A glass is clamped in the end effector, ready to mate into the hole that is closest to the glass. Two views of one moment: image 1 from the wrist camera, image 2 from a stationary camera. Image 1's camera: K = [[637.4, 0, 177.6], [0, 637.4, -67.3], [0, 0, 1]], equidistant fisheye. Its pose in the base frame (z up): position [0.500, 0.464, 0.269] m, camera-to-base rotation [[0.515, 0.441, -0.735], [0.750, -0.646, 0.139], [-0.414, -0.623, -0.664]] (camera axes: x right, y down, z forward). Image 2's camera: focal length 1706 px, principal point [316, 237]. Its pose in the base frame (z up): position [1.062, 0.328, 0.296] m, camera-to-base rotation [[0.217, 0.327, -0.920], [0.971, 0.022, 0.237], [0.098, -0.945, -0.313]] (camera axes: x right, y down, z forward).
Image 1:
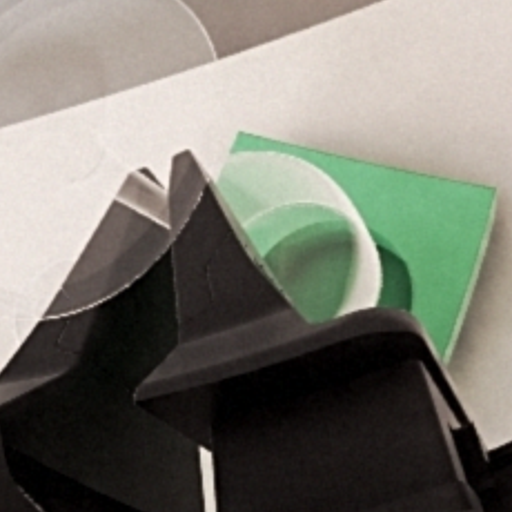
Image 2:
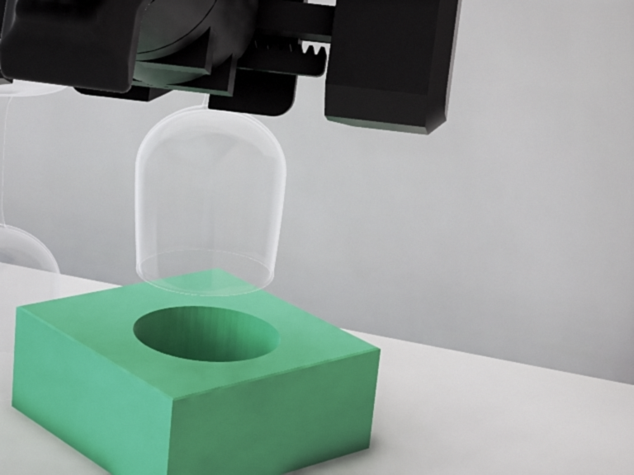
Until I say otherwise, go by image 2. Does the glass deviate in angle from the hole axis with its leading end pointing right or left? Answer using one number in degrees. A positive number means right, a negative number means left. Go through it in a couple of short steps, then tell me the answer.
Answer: Leading end at [205, 272]
50 mm back along its center line: [212, 151]
If it were straight, that would be at [215, 151]
The difference has a component of 2.1 px left
At about 2.6 px/mm, that's 2.1 / 2.6 = 0.8 mm
Its rear end leans asin(0.8 / 50) = 1° that way, so its leading end points right
Final answer: 1

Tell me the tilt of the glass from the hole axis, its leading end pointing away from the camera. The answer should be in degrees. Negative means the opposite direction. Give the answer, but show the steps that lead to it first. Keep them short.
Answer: Leading end at [205, 272]
50 mm back along its center line: [212, 151]
If it were straight, that would be at [215, 151]
The difference has a component of 0.2 px toward the camera
At about 0.7 px/mm, that's 0.2 / 0.7 = 0.3 mm
Its rear end leans asin(0.3 / 50) = 0° that way
Final answer: 0

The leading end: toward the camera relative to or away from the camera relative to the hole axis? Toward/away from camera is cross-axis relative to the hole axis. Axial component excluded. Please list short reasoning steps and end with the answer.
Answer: Image 2: leading end at [205, 272], hole at [207, 332]
Image 1: leading end at [297, 282], hole at [327, 299]
Let g be the gap along the axis, d the offset away from image 2's camera, and s the offset to the right in image 2
s ≈ -2.8 mm
In image 2 it looks 23.7 mm out along the axis: 0.93 g + 0.37 d = 23.7
In image 1 it looks 11.2 mm out along the axis: 0.26 g + 0.86 d - 0.43 s = 11.2
Solving: g = 23.7 mm, d = 4.5 mm
Final answer: Away

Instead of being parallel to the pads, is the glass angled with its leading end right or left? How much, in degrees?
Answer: 0°
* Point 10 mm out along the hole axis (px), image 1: [320, 295]
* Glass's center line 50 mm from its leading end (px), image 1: [242, 252]
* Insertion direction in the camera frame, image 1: [0.41, 0.62, 0.66]
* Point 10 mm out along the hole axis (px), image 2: [209, 309]
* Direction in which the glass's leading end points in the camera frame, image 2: [-0.08, 0.94, 0.32]
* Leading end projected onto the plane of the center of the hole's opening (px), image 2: [200, 328]
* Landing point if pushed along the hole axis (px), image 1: [314, 293]

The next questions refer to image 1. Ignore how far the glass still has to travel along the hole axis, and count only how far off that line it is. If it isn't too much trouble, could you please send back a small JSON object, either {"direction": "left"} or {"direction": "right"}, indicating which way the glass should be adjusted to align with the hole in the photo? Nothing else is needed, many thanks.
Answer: {"direction": "right"}

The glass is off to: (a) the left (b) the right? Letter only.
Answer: a
